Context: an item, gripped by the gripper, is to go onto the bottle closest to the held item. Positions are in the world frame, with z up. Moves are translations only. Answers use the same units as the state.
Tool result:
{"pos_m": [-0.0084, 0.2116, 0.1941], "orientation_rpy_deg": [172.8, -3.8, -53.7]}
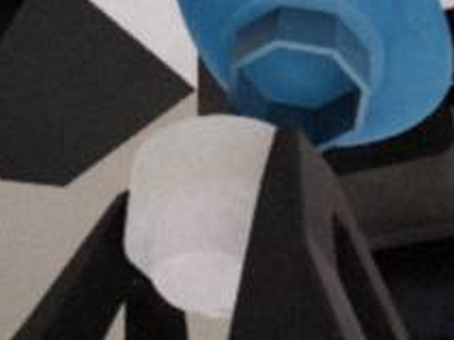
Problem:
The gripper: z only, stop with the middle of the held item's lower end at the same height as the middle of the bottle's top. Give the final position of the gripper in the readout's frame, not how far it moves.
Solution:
[-0.0084, 0.2116, 0.1855]

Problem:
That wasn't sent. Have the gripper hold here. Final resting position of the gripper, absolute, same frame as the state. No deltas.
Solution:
[-0.0084, 0.2116, 0.1941]
